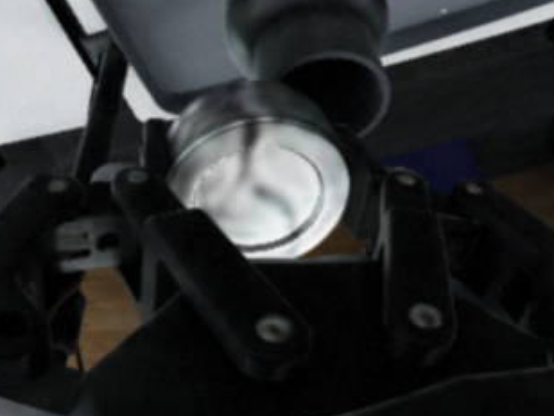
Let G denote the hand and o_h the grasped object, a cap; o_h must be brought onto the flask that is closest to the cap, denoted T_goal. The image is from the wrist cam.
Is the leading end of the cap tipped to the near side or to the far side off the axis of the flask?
far side
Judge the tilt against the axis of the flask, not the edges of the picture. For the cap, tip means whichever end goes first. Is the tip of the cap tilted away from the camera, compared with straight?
Yes
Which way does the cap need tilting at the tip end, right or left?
Right
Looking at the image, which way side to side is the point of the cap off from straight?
Left
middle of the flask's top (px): (325, 105)
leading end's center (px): (248, 158)
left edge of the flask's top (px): (258, 115)
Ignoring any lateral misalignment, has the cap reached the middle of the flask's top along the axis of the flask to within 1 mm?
no
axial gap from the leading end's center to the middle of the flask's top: 0.0226 m
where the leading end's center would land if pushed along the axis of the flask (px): (246, 110)
